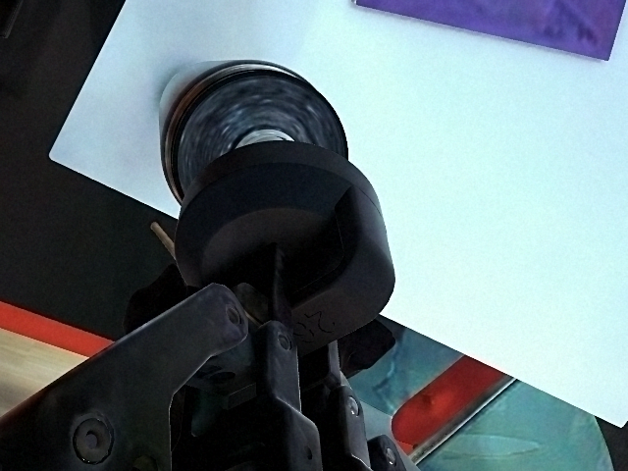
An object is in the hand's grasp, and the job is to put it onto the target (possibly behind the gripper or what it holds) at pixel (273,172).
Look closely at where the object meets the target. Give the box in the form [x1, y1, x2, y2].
[70, 20, 410, 360]
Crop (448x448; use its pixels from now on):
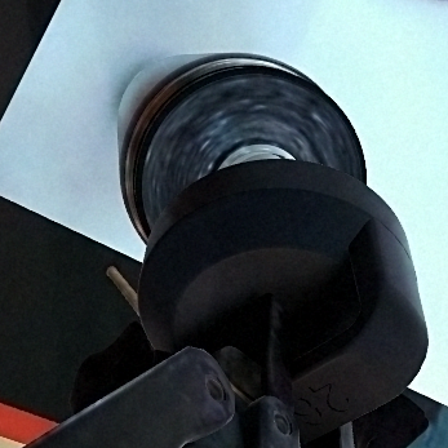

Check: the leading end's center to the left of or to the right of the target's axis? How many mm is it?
0.9 mm left

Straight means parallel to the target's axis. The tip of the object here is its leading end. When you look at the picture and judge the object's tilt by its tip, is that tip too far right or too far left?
The tip is too far right.

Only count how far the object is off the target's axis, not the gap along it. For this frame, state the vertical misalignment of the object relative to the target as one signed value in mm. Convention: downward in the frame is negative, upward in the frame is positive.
-18.2 mm

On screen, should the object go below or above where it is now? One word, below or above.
above

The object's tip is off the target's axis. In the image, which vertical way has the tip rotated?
Up

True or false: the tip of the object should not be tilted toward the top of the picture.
True

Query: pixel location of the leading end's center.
(279, 276)

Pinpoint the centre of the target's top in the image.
(268, 201)

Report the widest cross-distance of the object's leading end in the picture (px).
266

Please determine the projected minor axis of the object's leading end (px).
211

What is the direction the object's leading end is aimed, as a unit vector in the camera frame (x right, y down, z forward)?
[-0.05, -0.62, 0.78]

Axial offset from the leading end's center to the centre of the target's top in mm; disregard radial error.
18.2 mm

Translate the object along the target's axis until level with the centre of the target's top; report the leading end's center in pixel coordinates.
(266, 258)

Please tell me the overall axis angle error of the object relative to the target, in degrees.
24
